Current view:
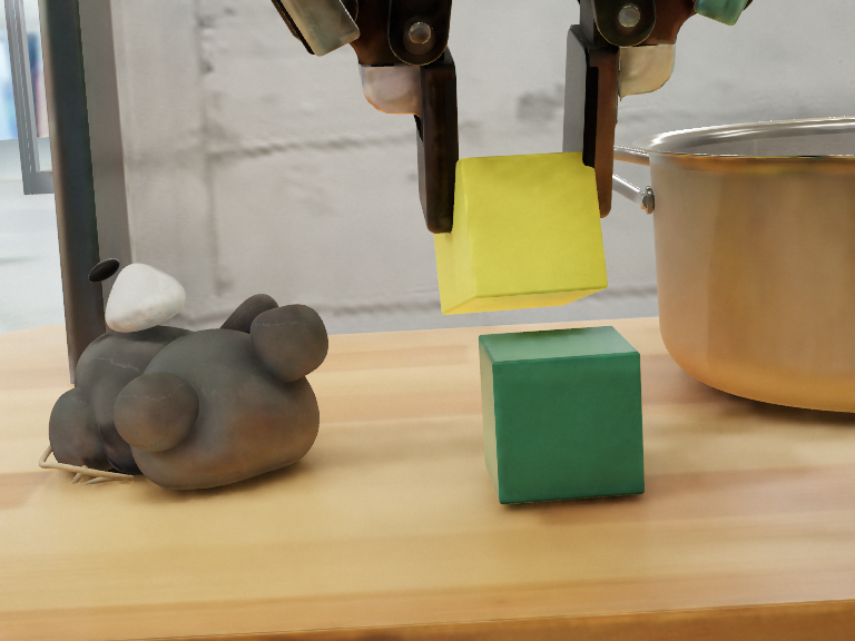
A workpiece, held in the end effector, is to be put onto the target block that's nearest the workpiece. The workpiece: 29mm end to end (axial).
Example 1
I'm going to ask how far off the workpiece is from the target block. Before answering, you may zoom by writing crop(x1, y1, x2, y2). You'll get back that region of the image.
crop(360, 50, 730, 420)
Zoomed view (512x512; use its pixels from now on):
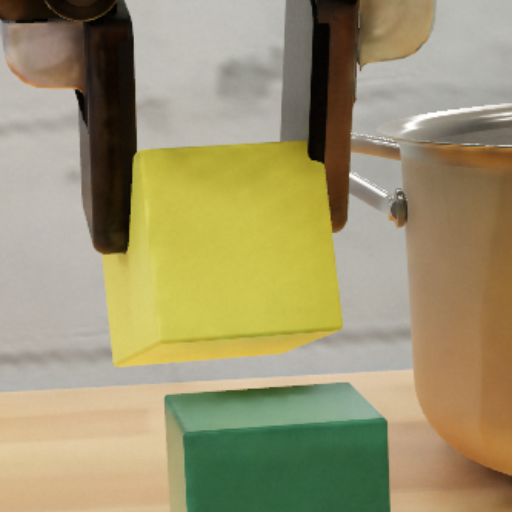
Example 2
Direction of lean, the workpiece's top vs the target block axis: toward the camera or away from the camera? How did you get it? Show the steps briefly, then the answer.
If it were straight, the workpiece would be seen about 80° from end-on
It's seen about 96° from end-on
Its top leans 96 - 80 = 16° away from the camera, so its bottom points toward the camera
So: away
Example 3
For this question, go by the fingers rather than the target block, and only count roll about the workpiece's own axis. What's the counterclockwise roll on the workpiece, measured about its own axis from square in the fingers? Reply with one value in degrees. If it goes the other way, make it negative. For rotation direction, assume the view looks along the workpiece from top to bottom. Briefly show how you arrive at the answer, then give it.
Across its bottom, its midline runs from [135, 356] to [313, 342]
Square in the fingers, that would run from [132, 358] to [317, 340]
So it's rolled about 10° counterclockwise
So: +10
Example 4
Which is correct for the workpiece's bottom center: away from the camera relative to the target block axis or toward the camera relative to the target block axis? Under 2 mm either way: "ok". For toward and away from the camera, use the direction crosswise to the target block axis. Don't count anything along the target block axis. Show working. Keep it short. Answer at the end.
Bottom at [225, 349], target block at [270, 405]
Gap along the axis ≈ 5.8 mm
Pushed straight on, it lands at [227, 386]
Its miss has a component of 21.1 px away from the camera
Scale that way ≈ 1.29 px/mm
Offset = 21.1 / 1.29 = 16.4 mm
So: away
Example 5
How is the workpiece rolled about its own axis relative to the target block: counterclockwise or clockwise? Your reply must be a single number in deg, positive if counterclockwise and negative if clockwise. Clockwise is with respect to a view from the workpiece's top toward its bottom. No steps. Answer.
+11
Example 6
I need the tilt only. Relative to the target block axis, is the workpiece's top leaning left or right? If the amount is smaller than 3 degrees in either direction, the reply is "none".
left
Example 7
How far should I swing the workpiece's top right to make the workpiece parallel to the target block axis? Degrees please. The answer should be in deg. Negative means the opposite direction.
+4
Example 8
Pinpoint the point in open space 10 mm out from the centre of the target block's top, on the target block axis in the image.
[268, 338]
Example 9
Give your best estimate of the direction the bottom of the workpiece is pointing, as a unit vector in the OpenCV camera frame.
[0.10, 0.99, -0.10]
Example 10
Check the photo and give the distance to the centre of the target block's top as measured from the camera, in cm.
31.7 cm
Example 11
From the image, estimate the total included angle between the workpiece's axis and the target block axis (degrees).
16
